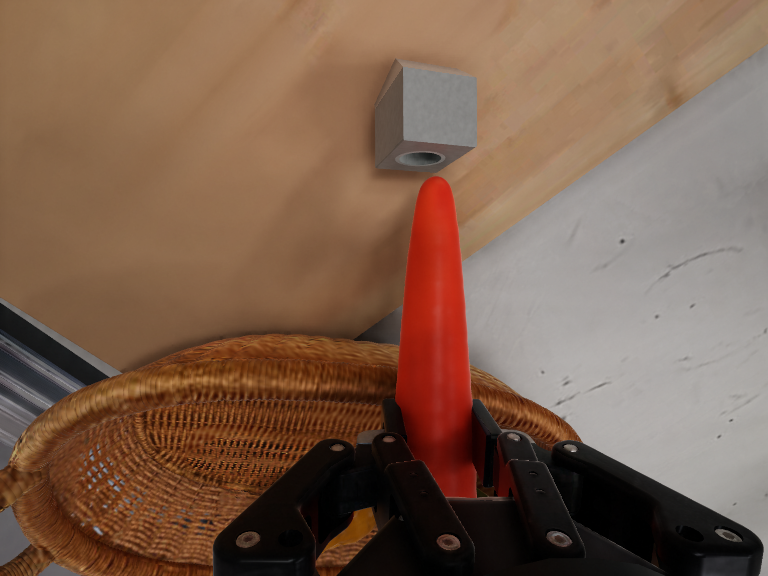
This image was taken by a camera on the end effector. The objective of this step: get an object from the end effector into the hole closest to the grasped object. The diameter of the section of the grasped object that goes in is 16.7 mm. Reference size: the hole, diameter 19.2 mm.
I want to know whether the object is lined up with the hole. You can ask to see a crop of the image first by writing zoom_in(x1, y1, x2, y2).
zoom_in(330, 110, 520, 300)
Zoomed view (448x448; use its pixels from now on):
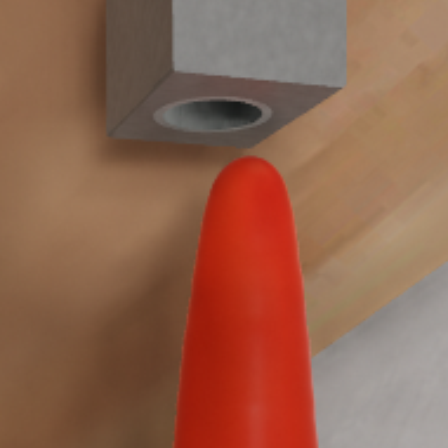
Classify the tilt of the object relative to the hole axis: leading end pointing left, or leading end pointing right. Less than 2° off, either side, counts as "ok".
ok
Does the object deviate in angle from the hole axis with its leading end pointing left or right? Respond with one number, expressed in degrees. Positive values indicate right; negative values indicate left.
-0.4
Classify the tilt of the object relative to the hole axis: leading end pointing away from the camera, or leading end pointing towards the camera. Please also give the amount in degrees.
1.5° towards
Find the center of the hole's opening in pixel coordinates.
(212, 115)
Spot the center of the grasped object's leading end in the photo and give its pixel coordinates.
(248, 157)
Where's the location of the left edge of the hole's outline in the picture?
(163, 117)
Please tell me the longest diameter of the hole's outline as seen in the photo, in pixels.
99
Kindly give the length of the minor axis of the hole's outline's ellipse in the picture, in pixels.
30
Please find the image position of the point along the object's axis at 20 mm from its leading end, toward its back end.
(249, 261)
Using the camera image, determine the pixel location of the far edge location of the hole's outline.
(213, 129)
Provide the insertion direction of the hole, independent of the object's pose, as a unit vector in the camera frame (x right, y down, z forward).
[-0.01, -1.00, 0.00]
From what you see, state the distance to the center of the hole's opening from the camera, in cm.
20.7 cm
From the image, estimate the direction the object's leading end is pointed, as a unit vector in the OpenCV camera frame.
[-0.02, -1.00, -0.02]
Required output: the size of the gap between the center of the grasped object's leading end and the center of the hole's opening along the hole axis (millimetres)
8.5
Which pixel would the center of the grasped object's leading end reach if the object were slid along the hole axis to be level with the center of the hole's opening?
(248, 112)
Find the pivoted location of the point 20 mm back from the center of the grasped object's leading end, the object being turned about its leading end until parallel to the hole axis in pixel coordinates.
(249, 261)
